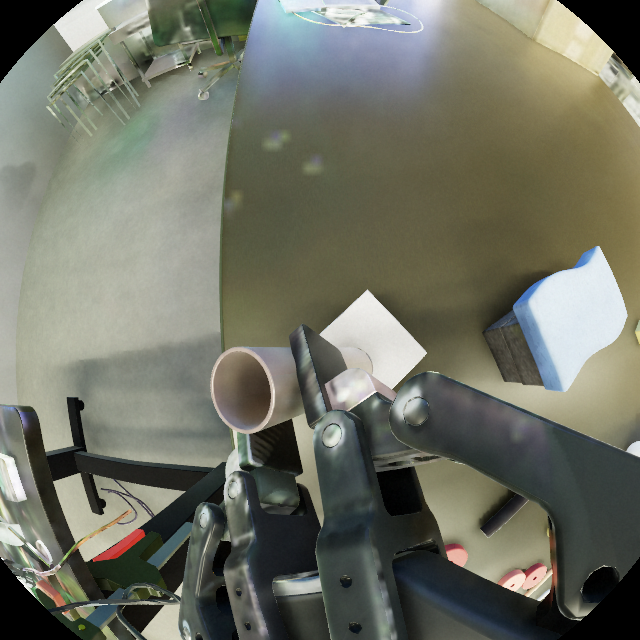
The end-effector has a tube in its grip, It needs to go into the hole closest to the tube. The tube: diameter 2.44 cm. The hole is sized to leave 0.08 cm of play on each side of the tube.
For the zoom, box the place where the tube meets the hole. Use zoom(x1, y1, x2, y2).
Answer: zoom(230, 220, 520, 510)
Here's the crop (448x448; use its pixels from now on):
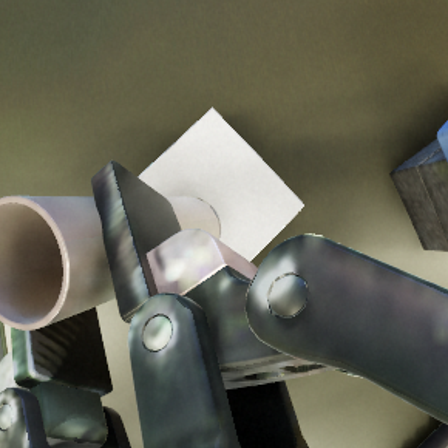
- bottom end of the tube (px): (187, 230)
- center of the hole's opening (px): (186, 229)
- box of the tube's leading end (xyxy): [156, 197, 219, 264]
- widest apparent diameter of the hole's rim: 70 px
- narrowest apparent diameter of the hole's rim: 68 px
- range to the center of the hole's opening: 15.9 cm
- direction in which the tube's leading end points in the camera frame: [0.44, 0.09, 0.89]
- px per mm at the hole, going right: 2.7
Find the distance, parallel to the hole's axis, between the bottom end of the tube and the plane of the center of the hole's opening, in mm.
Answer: Unclear from nearly end-on: roughly 0 to 17 mm. A side view would help.
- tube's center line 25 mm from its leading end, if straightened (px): (192, 232)
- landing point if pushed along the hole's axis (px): (186, 230)
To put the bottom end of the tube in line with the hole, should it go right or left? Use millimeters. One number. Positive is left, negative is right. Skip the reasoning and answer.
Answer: -0.2
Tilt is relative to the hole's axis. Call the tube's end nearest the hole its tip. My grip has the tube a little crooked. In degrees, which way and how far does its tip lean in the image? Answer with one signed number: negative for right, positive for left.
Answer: -24°
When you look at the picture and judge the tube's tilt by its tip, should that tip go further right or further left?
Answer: The tip should go further left.
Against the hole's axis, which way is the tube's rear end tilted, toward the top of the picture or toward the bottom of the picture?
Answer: down
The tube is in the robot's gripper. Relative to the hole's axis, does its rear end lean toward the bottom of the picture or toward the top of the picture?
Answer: down
